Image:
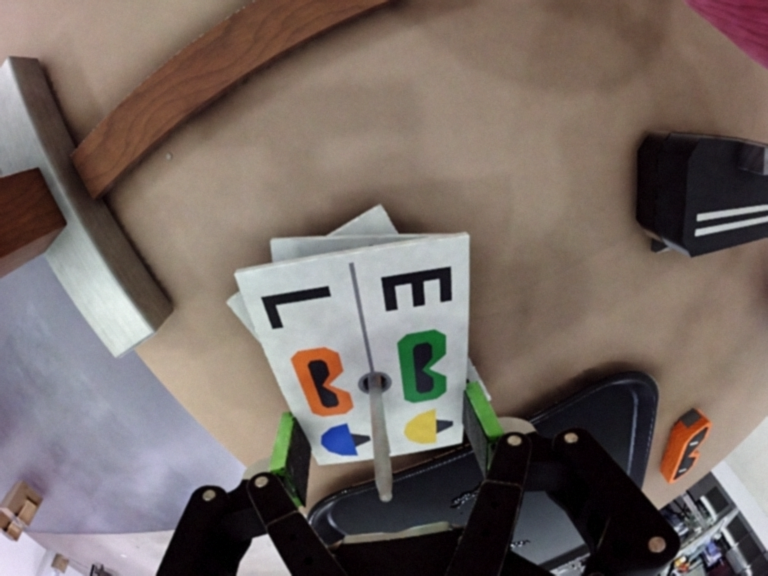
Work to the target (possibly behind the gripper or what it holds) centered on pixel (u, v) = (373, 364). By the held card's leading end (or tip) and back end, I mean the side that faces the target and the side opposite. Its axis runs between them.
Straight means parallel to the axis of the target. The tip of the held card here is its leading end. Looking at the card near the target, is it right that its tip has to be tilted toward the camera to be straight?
No
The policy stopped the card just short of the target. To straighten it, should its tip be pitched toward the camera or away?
Its tip should be pitched away from the camera.
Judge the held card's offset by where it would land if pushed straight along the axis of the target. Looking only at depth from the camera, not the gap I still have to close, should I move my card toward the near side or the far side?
Toward the far side.
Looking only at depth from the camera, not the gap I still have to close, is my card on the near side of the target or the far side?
It's on the near side.
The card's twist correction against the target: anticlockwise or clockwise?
The twist correction is clockwise.
